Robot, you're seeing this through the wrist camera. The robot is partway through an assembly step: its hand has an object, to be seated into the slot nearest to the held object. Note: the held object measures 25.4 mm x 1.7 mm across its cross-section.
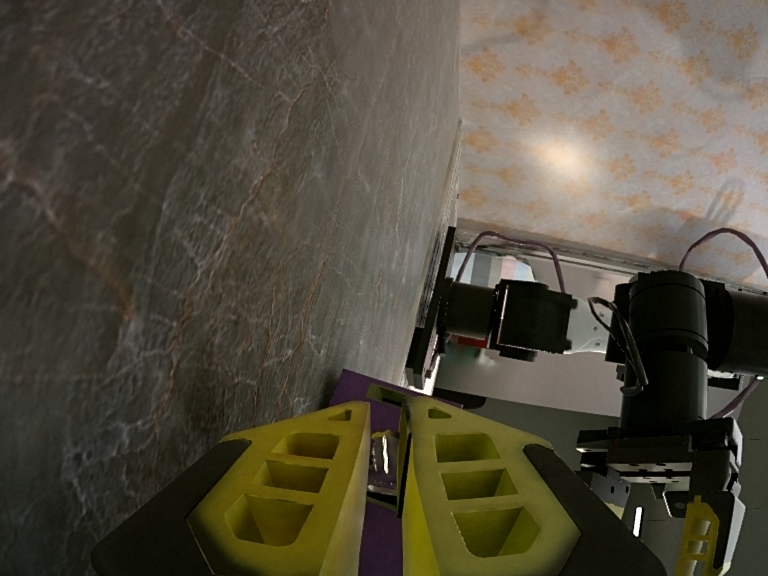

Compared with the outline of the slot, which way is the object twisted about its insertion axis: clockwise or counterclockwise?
It's twisted counterclockwise.
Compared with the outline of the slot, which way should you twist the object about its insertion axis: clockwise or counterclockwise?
Twist it clockwise.
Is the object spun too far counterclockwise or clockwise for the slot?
Counterclockwise
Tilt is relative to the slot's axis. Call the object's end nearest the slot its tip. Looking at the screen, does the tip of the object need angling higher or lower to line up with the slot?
Higher
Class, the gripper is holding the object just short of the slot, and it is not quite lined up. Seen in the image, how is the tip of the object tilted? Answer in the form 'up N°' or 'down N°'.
down 17°
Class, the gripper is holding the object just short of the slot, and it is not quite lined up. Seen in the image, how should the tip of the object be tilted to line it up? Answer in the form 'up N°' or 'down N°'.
up 17°
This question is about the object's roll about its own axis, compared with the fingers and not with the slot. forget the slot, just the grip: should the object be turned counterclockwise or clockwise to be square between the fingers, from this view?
counterclockwise
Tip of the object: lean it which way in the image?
Right
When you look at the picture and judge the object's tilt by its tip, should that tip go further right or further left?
The tip should go further right.
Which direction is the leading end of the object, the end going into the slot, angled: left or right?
left
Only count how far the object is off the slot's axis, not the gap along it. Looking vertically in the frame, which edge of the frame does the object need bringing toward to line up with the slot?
The bottom edge
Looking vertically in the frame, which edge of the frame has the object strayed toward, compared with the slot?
The top edge
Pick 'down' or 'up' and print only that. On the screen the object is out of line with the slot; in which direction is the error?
up
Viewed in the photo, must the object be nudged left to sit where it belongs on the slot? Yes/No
Yes
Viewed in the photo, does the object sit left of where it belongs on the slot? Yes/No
No
